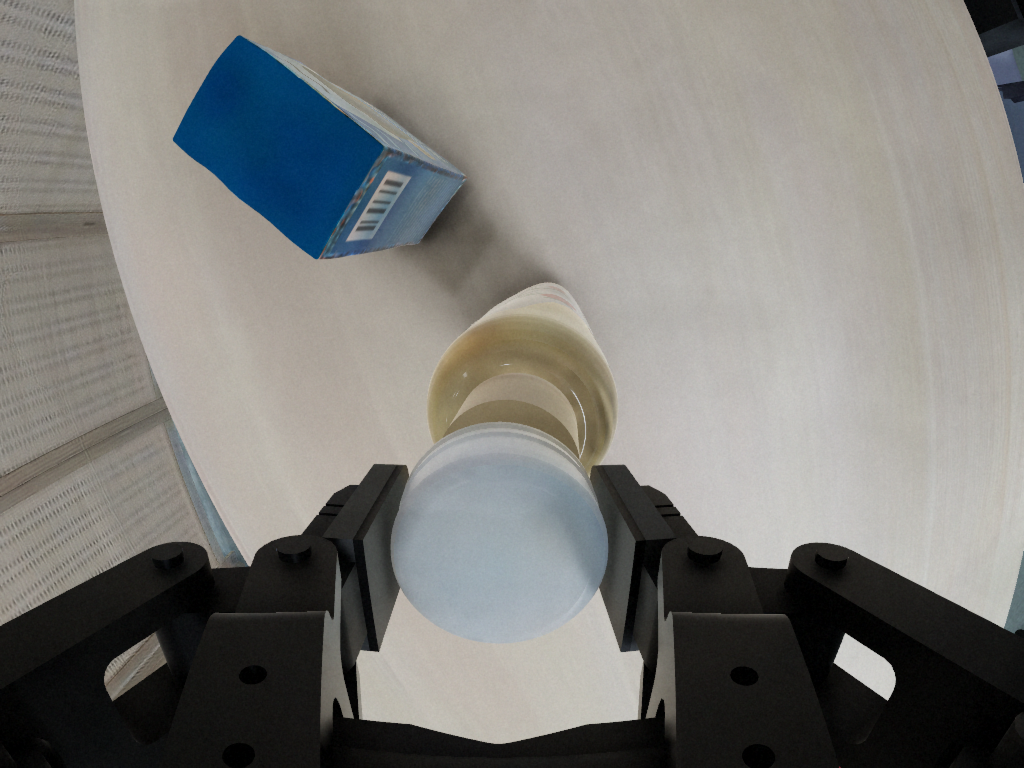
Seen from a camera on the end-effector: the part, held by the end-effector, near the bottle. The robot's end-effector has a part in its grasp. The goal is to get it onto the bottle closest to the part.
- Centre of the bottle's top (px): (508, 468)
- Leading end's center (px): (498, 514)
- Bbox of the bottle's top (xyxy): [437, 399, 580, 529]
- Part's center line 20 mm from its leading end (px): (499, 562)
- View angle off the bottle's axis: 26°
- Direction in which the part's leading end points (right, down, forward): [-0.03, -0.19, 0.98]
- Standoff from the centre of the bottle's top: 18 mm
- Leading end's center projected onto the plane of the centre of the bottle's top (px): (507, 476)

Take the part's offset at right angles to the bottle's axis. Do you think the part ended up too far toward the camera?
No

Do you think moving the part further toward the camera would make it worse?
No

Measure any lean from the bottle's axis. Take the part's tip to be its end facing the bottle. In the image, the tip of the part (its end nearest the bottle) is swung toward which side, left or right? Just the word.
left

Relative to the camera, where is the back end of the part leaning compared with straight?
Toward the camera

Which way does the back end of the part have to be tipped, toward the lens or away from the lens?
Away from the lens
